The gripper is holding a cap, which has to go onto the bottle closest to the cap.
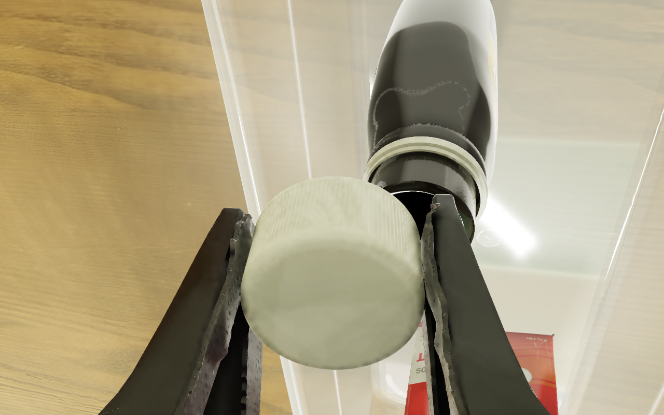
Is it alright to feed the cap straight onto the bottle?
Not yet. Swing the cap's tail end 9 degrees to the left and 7 degrees away from the viewer, pivoting on its leading end. Shift the cap 14 mm to the right and 9 mm away from the viewer. Then push it straight on.
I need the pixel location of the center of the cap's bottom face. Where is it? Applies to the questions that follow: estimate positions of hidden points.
(336, 248)
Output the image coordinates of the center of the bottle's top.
(416, 228)
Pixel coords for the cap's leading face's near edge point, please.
(348, 176)
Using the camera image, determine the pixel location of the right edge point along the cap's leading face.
(418, 260)
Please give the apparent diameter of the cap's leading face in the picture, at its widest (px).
167
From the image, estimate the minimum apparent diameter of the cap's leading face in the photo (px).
133
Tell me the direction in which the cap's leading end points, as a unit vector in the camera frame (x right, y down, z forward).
[0.05, -0.54, 0.84]
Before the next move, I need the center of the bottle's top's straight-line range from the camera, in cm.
11.9 cm
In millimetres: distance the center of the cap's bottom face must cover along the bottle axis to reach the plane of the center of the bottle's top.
21 mm
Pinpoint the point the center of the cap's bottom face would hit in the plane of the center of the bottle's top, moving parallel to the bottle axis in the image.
(358, 180)
